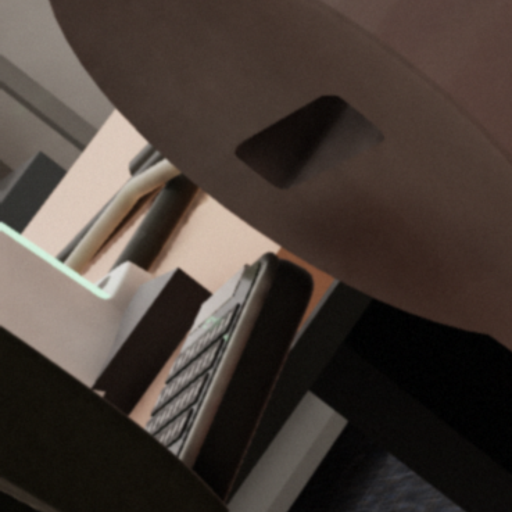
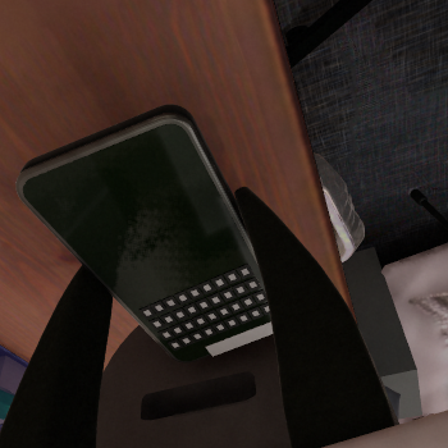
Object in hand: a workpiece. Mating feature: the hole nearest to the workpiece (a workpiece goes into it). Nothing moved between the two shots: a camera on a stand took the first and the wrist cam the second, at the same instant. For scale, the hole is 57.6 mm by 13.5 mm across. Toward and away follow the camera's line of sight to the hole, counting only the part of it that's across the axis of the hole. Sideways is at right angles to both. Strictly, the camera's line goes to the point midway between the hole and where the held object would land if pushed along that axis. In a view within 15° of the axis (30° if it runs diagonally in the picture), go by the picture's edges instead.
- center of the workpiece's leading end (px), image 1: (258, 287)
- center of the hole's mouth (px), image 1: (305, 144)
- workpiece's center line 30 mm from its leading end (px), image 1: (199, 424)
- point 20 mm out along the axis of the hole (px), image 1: (246, 227)
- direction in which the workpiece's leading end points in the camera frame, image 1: [0.34, -0.85, 0.40]
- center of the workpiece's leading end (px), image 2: (236, 338)
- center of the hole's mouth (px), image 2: (196, 396)
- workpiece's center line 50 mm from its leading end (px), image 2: (177, 260)
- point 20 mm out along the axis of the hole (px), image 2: (176, 379)
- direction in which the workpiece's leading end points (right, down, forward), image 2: [0.46, 0.67, 0.58]
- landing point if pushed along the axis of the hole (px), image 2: (250, 356)
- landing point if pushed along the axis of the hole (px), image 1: (309, 213)
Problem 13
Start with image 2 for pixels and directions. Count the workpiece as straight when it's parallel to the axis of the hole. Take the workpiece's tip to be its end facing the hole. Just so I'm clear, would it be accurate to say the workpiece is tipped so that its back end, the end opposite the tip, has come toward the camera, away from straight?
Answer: No
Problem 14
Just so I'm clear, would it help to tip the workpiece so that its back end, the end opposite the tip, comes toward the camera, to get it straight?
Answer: Yes
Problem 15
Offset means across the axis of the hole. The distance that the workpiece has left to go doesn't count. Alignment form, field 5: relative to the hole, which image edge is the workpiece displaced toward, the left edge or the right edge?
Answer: Right edge
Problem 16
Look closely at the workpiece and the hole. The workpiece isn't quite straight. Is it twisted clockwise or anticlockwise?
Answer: anticlockwise
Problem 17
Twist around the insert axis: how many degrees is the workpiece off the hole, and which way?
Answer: 6°, counterclockwise
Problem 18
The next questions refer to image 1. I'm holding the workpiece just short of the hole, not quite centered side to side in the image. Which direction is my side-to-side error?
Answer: Rightward.
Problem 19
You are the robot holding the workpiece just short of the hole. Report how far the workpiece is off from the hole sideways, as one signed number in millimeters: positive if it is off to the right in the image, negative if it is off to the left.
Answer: +8 mm
